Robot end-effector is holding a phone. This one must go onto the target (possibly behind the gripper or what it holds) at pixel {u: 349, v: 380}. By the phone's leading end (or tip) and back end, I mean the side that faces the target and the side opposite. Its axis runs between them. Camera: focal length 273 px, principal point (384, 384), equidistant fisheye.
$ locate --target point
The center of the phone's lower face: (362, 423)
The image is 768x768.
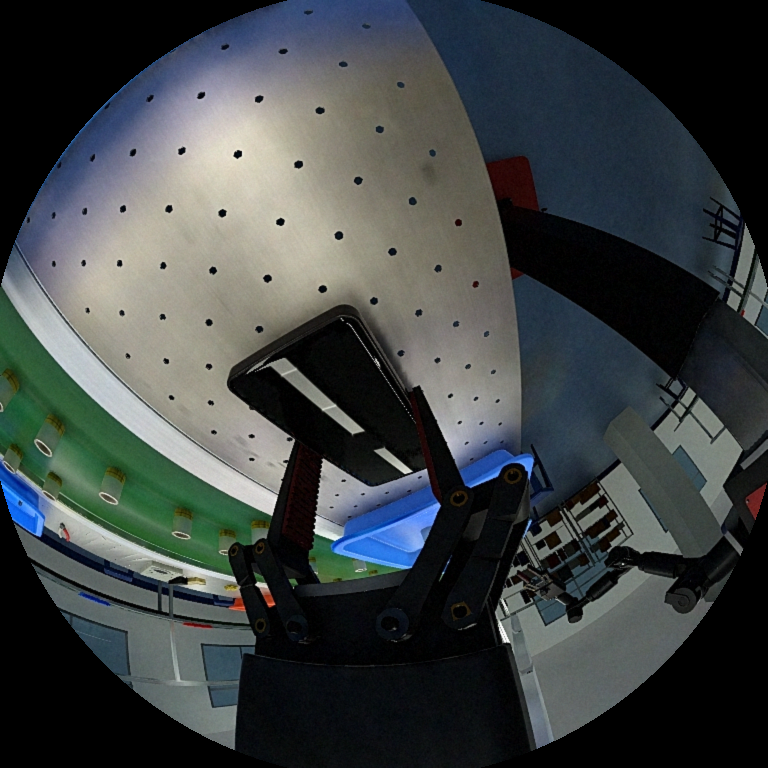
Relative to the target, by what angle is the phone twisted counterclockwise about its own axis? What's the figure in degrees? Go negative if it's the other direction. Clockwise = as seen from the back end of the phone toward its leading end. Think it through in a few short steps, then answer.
Across its leading end, its midline runs from (317, 442) to (414, 402)
Matched to the target, that would run from (316, 441) to (414, 403)
So it's rolled about 1° counterclockwise
Answer: +1

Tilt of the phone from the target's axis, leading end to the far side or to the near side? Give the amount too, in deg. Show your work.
If it were straight, the phone would be seen about 49° from end-on
It's seen about 56° from end-on
Its back end leans 56 - 49 = 7° to the far side, so its leading end points to the near side
Answer: Near side, 7°

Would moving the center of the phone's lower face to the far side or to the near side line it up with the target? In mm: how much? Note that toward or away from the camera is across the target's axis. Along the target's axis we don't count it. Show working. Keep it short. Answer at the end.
Leading end at (362, 423), target at (349, 380)
Gap along the axis ≈ 18.4 mm
Pushed straight on, it lands at (357, 404)
Its miss has a component of 24.8 px to the far side
Scale that way ≈ 1.13 px/mm
Offset = 24.8 / 1.13 = 21.9 mm
Answer: Near side, 21.9 mm
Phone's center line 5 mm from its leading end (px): (364, 430)
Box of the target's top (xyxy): [31, 15, 521, 519]
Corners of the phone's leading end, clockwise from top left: (225, 369), (350, 296), (442, 451), (369, 478)
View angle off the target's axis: 40°
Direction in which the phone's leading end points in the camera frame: [-0.19, -0.72, 0.66]
